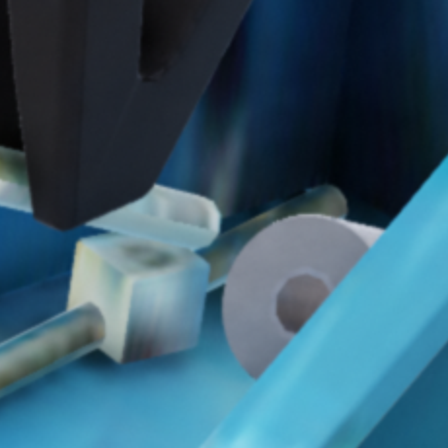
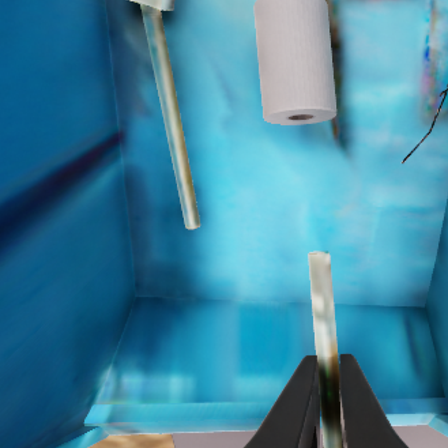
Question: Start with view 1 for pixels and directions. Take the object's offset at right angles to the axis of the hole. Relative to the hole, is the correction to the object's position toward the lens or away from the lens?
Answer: Away from the lens

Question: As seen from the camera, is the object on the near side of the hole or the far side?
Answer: near

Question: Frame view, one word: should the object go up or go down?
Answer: down

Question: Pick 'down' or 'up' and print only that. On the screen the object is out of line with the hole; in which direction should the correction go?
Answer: down

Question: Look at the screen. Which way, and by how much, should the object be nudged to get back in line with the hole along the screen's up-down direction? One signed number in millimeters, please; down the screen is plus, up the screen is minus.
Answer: +5.7 mm
